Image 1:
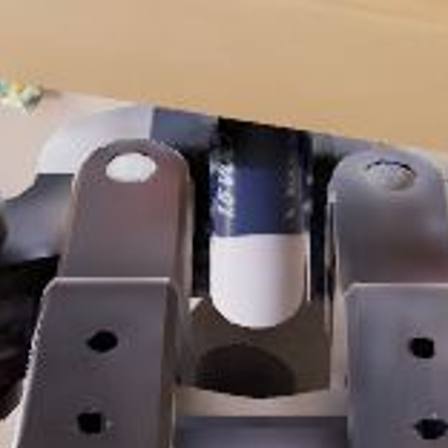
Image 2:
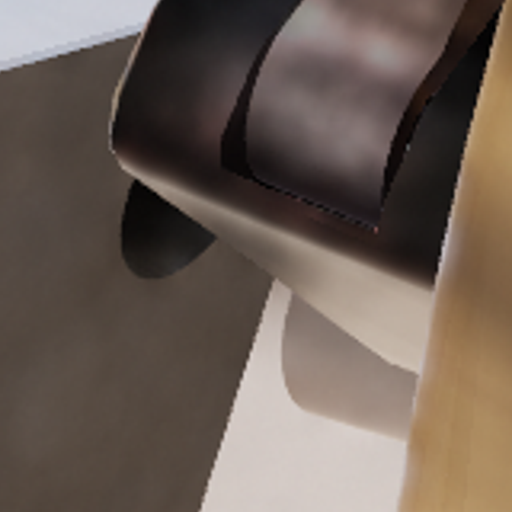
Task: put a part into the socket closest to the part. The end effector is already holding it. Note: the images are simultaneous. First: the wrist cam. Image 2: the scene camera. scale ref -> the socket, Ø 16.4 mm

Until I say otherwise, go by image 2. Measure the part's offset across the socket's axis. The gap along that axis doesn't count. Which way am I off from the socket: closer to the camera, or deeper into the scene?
Deeper into the scene.
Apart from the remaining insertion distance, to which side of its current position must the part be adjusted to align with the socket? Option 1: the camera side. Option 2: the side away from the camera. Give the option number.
1
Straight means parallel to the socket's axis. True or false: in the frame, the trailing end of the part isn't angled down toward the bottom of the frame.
True
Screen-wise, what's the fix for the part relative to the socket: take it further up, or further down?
Take it further up on the screen.
